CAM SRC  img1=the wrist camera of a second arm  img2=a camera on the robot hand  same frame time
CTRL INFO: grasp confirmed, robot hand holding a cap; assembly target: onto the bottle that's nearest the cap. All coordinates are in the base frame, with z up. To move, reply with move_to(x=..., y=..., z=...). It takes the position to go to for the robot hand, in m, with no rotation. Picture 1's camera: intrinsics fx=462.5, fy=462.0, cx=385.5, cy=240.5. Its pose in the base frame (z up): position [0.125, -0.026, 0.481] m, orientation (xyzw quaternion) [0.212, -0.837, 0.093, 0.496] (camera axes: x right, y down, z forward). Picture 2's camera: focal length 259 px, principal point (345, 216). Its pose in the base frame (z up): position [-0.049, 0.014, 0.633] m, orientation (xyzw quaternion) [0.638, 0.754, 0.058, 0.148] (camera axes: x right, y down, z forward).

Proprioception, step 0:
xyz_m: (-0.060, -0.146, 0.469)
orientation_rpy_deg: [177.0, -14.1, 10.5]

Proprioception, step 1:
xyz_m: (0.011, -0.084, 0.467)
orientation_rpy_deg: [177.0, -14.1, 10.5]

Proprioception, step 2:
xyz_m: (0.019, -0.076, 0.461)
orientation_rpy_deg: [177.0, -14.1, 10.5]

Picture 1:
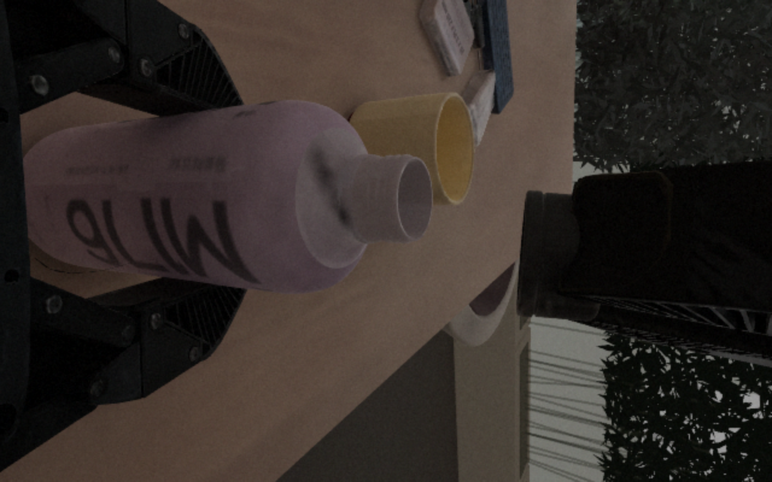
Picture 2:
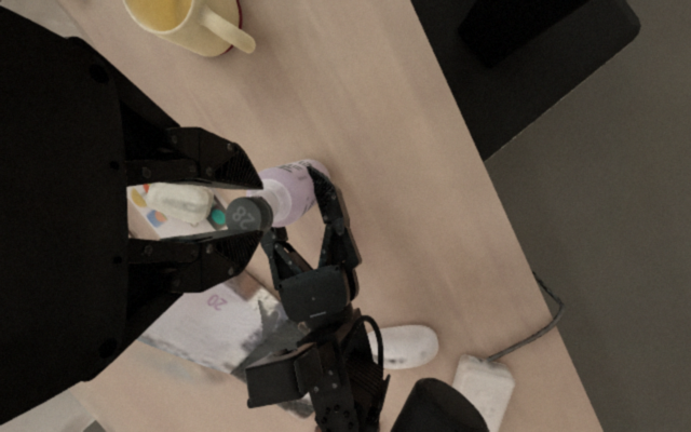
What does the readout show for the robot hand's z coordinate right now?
0.461 m
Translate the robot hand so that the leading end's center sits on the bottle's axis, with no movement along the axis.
move_to(x=0.022, y=-0.089, z=0.461)
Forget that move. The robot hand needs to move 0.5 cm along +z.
move_to(x=0.019, y=-0.076, z=0.466)
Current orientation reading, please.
[177.0, -14.1, 10.5]
